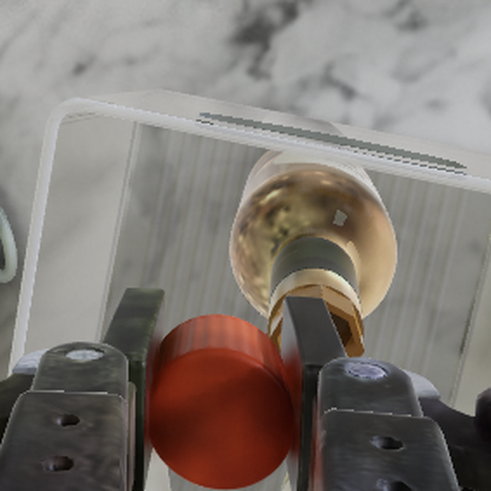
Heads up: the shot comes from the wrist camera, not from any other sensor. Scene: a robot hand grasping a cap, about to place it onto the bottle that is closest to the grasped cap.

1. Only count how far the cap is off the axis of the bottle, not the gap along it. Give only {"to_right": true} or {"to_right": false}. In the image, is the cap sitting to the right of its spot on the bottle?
{"to_right": false}
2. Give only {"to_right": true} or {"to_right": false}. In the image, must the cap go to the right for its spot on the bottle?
{"to_right": true}
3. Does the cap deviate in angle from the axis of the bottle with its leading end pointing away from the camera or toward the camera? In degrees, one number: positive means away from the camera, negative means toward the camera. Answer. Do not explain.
-1.4
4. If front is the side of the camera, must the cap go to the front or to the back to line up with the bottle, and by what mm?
To the back, 2.5 mm.
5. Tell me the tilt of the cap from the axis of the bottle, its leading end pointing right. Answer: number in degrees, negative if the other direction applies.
-6.0
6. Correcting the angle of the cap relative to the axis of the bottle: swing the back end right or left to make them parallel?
left
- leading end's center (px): (218, 377)
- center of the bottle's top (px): (316, 344)
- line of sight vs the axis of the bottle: 18.3°
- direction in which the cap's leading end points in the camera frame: [0.07, -0.14, 0.99]
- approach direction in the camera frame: [0.17, -0.11, 0.98]
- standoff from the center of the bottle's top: 32.2 mm
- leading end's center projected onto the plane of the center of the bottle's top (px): (233, 321)
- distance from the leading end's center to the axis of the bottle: 17.4 mm
